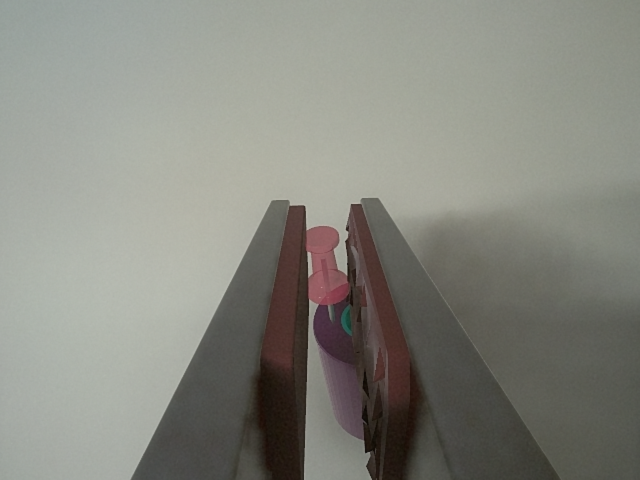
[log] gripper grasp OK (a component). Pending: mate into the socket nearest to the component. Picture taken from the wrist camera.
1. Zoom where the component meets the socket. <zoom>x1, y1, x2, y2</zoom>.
<zoom>240, 190, 460, 410</zoom>
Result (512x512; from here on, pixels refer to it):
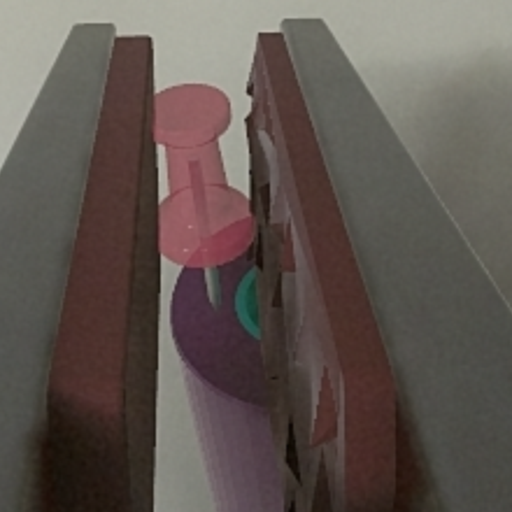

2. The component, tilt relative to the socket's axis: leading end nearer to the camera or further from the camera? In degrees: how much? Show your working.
Leading end at (217, 316)
20 mm back along its center line: (191, 143)
If it were straight, that would be at (189, 159)
The difference has a component of 16.2 px further from the camera
At about 8.5 px/mm, that's 16.2 / 8.5 = 1.9 mm
Its rear end leans asin(1.9 / 20) = 5° that way, so its leading end points nearer to the camera
Final answer: 5 degrees nearer

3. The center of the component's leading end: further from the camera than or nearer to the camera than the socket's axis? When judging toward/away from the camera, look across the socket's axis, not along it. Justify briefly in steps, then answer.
Leading end at (217, 316), socket at (294, 299)
Gap along the axis ≈ 2.5 mm
Pushed straight in, it lands at (220, 332)
Its miss has a component of 24.7 px nearer to the camera
Scale that way ≈ 8.58 px/mm
Offset = 24.7 / 8.58 = 2.9 mm
Final answer: nearer
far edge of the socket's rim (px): (288, 261)
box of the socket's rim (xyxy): [245, 260, 344, 340]
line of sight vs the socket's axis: 38 degrees
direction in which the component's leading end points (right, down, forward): [0.12, 0.82, 0.57]
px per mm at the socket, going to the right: 10.4
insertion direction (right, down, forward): [0.13, 0.76, 0.64]
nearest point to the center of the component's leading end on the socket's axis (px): (293, 282)
